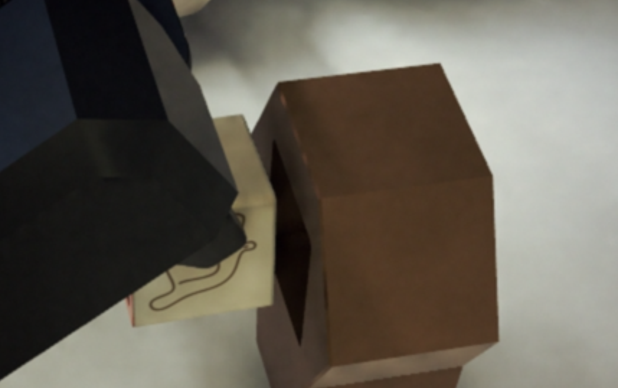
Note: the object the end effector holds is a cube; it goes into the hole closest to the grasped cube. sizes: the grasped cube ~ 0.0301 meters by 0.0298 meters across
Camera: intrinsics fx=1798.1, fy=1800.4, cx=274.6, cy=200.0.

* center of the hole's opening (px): x=287, y=243
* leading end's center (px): x=257, y=209
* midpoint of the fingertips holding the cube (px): x=202, y=194
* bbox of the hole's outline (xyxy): [265, 136, 311, 350]
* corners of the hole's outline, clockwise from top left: x=273, y=136, x=311, y=244, x=300, y=350, x=265, y=242
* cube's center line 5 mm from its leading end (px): x=234, y=212
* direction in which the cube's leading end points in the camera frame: [0.97, -0.14, 0.21]
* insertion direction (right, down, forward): [0.97, -0.13, 0.21]
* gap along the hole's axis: 5.7 mm
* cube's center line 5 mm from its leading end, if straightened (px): x=234, y=212
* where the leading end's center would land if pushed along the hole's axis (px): x=283, y=205
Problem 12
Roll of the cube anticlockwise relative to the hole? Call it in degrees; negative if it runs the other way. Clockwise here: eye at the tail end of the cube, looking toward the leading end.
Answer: +5.7
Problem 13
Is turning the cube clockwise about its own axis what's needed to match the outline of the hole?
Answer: yes
